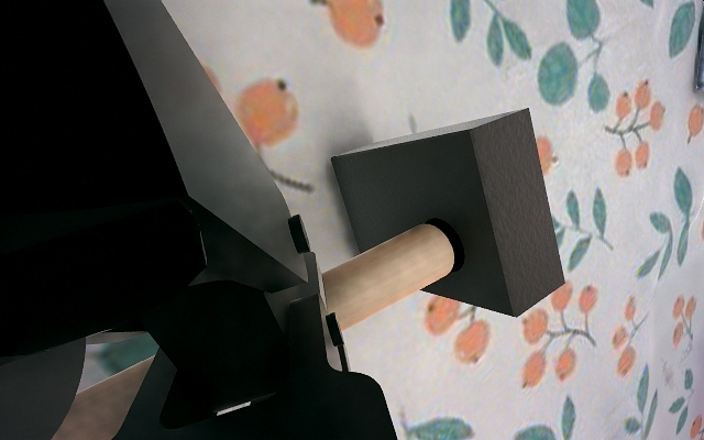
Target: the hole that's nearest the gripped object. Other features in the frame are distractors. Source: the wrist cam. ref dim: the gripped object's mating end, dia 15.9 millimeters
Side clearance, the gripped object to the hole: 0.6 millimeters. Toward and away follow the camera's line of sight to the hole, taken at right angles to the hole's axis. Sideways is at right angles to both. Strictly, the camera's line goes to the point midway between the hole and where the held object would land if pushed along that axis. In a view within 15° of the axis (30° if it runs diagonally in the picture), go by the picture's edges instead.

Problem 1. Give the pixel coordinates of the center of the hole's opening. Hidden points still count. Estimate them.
[442, 245]
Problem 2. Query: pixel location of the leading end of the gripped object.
[442, 244]
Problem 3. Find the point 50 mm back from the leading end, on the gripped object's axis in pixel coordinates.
[284, 326]
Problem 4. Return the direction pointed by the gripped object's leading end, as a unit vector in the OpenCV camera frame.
[0.85, -0.37, 0.38]
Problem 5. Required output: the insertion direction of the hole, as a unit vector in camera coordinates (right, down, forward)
[0.82, -0.35, 0.45]
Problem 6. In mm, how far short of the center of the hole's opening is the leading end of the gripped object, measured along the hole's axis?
2.3 mm
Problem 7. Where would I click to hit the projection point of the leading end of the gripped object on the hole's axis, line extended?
[436, 248]
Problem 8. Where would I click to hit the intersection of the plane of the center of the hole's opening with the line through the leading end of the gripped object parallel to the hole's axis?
[448, 241]
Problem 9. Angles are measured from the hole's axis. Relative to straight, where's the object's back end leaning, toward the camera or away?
It's leaning away from the camera.
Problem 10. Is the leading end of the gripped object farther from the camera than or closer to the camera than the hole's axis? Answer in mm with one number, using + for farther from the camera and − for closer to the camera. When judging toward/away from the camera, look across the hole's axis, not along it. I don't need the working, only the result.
-3.2
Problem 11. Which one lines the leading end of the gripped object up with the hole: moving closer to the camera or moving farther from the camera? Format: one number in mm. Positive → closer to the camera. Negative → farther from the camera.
-3.2
